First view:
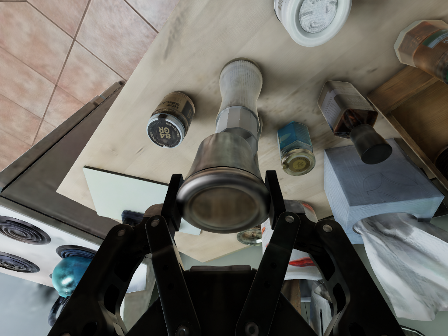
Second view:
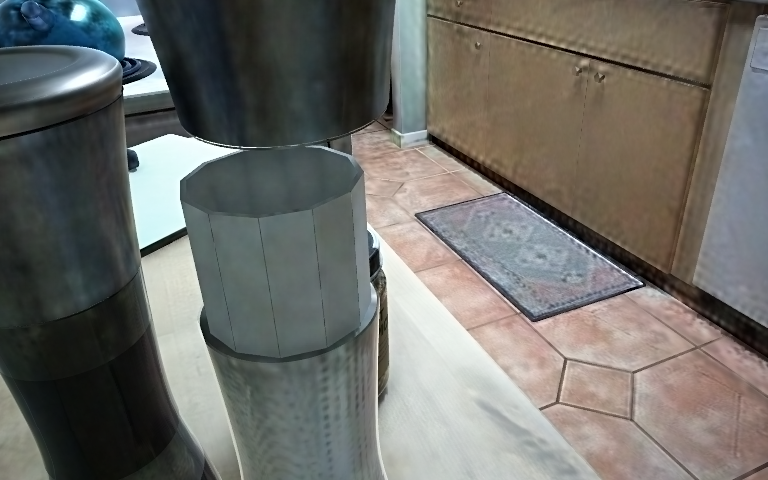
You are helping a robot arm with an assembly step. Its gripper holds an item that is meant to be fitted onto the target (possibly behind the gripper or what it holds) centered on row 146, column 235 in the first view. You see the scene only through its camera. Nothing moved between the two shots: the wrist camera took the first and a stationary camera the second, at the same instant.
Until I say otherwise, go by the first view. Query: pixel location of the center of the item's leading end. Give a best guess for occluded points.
(224, 155)
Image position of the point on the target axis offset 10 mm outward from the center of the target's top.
(234, 153)
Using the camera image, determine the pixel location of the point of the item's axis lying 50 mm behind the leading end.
(223, 197)
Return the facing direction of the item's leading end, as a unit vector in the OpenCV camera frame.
[0.02, -0.66, 0.75]
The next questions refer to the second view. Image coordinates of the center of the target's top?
(272, 176)
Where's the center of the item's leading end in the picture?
(286, 106)
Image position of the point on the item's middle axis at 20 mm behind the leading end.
(274, 18)
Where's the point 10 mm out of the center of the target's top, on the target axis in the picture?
(266, 135)
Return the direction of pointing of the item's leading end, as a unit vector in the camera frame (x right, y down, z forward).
[0.04, 0.83, 0.56]
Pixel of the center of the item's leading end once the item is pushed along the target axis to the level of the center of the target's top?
(293, 162)
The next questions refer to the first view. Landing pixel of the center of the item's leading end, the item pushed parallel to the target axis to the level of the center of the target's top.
(225, 145)
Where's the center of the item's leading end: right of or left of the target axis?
left
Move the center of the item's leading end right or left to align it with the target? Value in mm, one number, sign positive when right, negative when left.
9
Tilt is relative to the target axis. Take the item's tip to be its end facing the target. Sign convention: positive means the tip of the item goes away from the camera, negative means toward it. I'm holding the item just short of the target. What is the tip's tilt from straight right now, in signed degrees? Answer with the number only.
2
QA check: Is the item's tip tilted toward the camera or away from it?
The tip is tilted 2° away from the camera.
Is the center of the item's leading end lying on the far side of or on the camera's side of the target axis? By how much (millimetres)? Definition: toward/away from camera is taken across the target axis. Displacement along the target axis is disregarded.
0 mm
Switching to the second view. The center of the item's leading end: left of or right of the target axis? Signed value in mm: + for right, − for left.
5
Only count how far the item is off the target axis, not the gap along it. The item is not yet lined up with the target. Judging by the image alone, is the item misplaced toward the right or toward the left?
Toward the right
